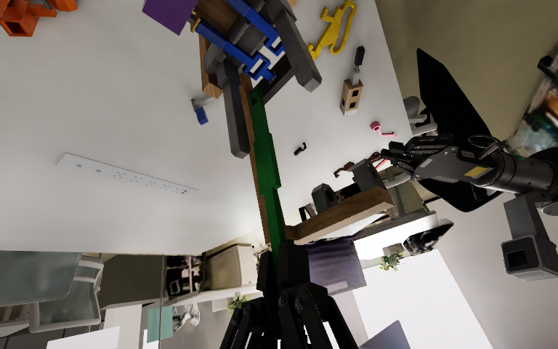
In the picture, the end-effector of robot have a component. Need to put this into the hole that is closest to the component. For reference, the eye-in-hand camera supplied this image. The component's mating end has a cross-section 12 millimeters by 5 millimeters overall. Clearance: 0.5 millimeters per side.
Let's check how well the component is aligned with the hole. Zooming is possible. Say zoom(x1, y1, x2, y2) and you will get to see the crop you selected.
zoom(210, 40, 310, 140)
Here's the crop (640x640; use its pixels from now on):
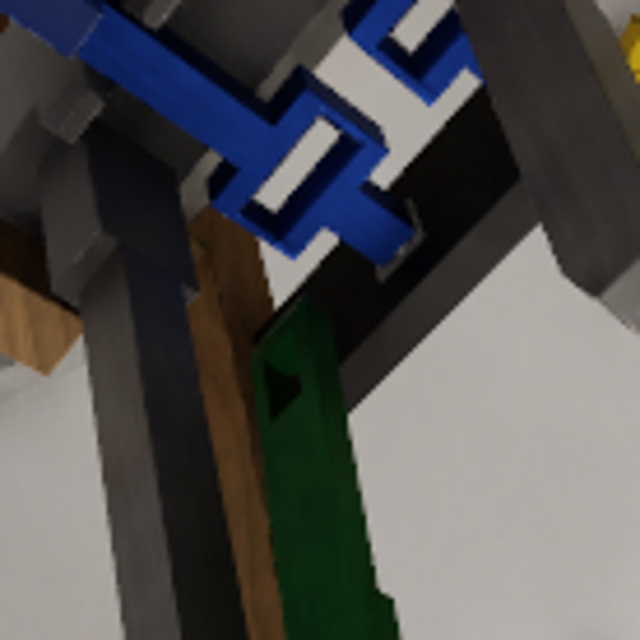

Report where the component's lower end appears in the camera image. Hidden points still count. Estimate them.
(286, 321)

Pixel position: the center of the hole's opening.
(300, 179)

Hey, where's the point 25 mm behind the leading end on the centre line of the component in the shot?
(305, 443)

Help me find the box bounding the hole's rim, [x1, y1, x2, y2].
[242, 117, 358, 237]

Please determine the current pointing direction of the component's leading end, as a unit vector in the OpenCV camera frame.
[-0.16, -0.83, 0.53]

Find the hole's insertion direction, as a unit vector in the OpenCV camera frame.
[-0.21, -0.84, 0.49]

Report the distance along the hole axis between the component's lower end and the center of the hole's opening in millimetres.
22 mm

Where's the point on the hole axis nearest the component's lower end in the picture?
(327, 280)

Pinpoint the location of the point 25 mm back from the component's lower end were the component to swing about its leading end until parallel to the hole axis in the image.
(317, 447)

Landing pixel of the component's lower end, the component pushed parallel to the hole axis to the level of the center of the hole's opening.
(261, 219)

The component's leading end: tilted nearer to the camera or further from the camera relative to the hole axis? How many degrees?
3° further

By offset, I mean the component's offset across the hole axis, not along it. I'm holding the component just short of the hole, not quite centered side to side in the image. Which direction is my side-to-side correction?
Rightward.

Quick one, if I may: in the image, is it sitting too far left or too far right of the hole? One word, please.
left

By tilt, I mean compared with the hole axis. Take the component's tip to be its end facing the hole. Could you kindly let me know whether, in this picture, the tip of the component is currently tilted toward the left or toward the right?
The tip is tilted toward the right.

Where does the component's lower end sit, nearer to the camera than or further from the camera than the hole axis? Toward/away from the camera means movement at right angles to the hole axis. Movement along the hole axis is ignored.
further

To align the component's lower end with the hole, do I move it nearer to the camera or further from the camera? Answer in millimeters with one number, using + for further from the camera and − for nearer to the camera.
-5
